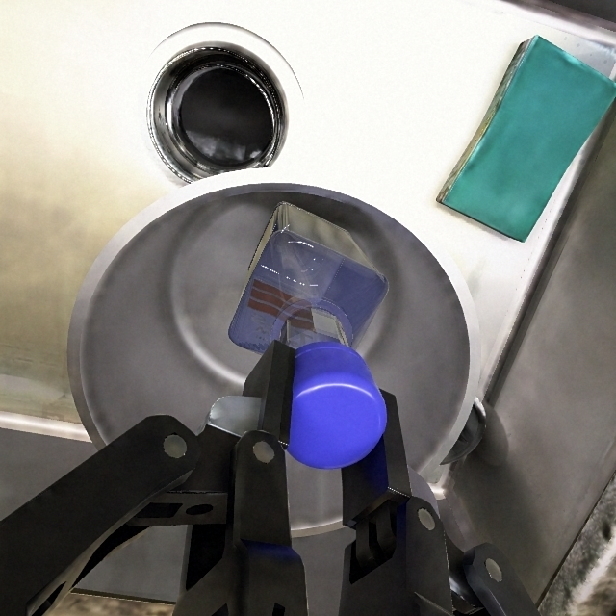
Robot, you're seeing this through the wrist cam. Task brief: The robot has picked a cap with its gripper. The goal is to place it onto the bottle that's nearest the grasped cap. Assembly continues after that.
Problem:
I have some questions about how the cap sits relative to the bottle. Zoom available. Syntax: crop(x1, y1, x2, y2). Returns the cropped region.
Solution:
crop(260, 300, 410, 450)
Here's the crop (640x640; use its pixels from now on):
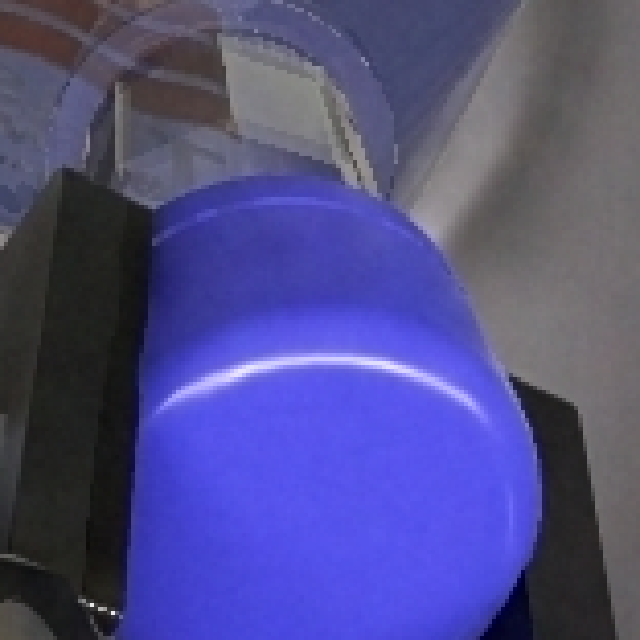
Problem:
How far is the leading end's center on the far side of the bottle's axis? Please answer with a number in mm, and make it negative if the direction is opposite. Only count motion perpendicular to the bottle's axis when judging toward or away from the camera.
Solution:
+2.7
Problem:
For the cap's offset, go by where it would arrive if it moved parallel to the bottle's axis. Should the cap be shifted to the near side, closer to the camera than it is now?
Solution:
Yes
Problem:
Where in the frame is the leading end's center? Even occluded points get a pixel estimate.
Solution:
(266, 368)
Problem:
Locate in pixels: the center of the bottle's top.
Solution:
(237, 267)
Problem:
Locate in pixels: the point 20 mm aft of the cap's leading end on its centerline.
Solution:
(310, 520)
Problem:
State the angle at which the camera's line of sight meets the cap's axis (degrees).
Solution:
31°
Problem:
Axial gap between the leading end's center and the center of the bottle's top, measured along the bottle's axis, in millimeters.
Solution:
11.8 mm
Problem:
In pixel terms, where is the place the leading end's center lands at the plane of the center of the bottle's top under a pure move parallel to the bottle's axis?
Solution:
(254, 294)
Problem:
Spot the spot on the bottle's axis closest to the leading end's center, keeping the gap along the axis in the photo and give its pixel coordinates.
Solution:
(248, 338)
